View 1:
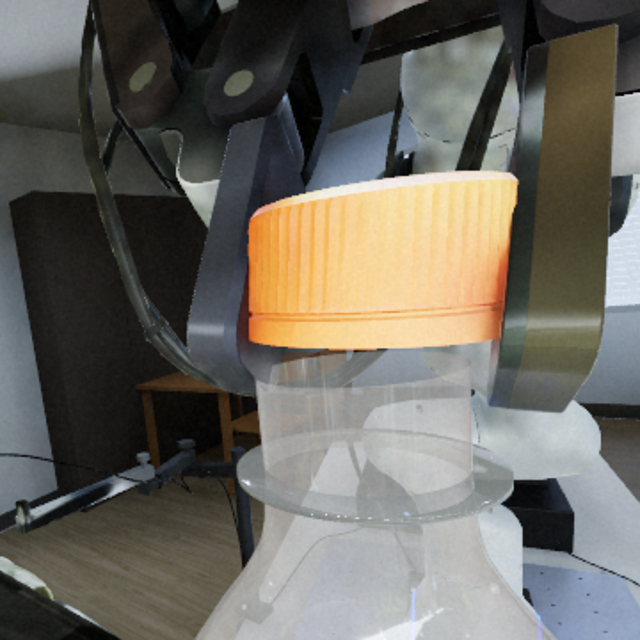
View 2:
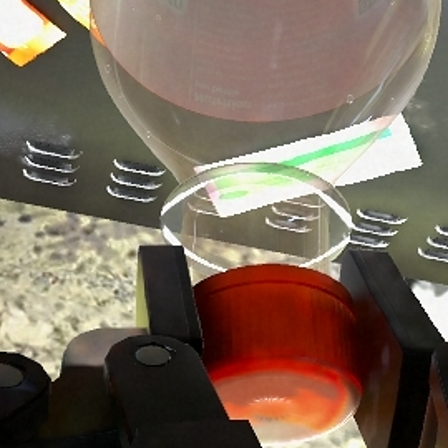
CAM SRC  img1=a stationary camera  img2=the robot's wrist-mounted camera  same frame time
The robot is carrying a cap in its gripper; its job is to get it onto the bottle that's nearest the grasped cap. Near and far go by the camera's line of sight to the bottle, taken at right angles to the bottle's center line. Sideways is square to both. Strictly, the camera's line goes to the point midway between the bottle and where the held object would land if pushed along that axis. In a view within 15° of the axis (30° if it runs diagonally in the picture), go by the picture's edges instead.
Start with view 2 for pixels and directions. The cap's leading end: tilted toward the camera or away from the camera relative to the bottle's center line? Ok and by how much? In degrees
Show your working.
If it were straight, the cap would be seen about 57° from end-on
It's seen about 57° from end-on
Its tail end leans 57 - 57 = 0°
Answer: 0°
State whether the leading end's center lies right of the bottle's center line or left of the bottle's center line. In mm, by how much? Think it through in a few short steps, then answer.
Leading end at (262, 317), bottle at (254, 231)
Gap along the axis ≈ 17.5 mm
Pushed straight on, it lands at (264, 231)
Its miss has a component of 9.6 px right
Scale that way ≈ 5.82 px/mm
Offset = 9.6 / 5.82 = 1.6 mm
Answer: Right, 1.6 mm
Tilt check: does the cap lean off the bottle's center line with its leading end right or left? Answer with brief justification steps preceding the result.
Leading end at (262, 317)
10 mm back along its center line: (266, 370)
If it were straight, that would be at (262, 370)
The difference has a component of 4.7 px right
At about 6.38 px/mm, that's 4.7 / 6.38 = 0.7 mm
Its tail end leans asin(0.7 / 10) = 4° that way, so its leading end points left
Answer: Left
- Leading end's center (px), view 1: (366, 333)
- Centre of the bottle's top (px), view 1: (358, 459)
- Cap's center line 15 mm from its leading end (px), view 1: (369, 212)
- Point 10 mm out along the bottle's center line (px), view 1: (354, 389)
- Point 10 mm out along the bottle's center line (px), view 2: (253, 279)
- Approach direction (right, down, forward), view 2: [0.08, -0.84, 0.53]
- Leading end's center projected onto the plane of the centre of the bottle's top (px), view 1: (372, 459)
